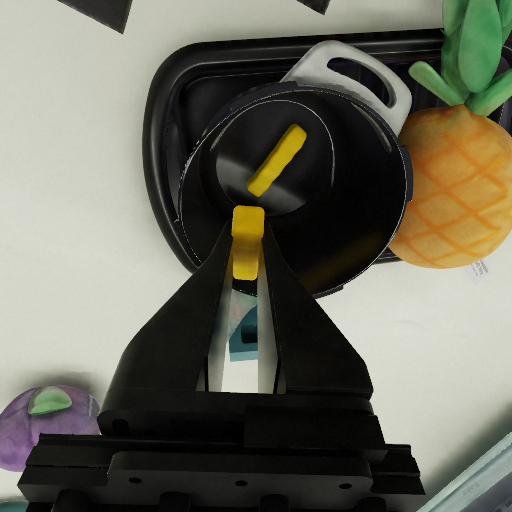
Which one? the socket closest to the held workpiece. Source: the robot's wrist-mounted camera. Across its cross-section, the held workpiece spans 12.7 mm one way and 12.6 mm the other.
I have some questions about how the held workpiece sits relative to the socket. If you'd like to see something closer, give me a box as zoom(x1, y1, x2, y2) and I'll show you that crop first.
zoom(160, 190, 320, 350)
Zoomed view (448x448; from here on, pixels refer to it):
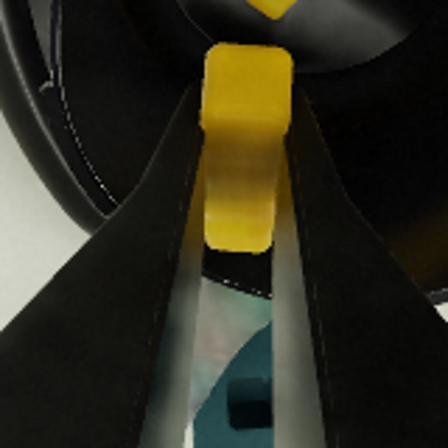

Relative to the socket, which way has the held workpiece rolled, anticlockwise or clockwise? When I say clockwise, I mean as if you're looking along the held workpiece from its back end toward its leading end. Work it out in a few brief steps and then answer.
Across its leading end, its midline runs from (209, 222) to (267, 226)
Matched to the socket, that would run from (209, 226) to (267, 222)
So it's rolled about 8° clockwise
Answer: clockwise

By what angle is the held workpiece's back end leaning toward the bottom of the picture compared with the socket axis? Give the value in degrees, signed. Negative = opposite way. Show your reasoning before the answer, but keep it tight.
Leading end at (238, 224)
50 mm back along its center line: (244, 89)
If it were straight, that would be at (248, 74)
The difference has a component of 15.1 px toward the bottom of the picture
At about 6.35 px/mm, that's 15.1 / 6.35 = 2.4 mm
Its back end leans asin(2.4 / 50) = 3° that way, so its leading end points toward the top of the picture
Answer: +3

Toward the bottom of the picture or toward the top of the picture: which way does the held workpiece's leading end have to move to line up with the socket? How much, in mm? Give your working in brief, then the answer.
Leading end at (238, 224), socket at (252, 402)
Gap along the axis ≈ 100.2 mm
Pushed straight in, it lands at (228, 374)
Its miss has a component of 28.4 px toward the top of the picture
Scale that way ≈ 3.67 px/mm
Offset = 28.4 / 3.67 = 7.7 mm
Answer: down, 7.7 mm

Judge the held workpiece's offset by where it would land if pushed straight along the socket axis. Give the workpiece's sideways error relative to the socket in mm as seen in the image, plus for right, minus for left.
-6.7 mm
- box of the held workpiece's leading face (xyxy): [206, 193, 269, 256]
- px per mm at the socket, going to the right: 3.7
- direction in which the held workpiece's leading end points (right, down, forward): [-0.05, 0.40, 0.92]
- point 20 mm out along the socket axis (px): (256, 383)
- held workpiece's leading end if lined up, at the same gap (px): (275, 265)
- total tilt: 3°
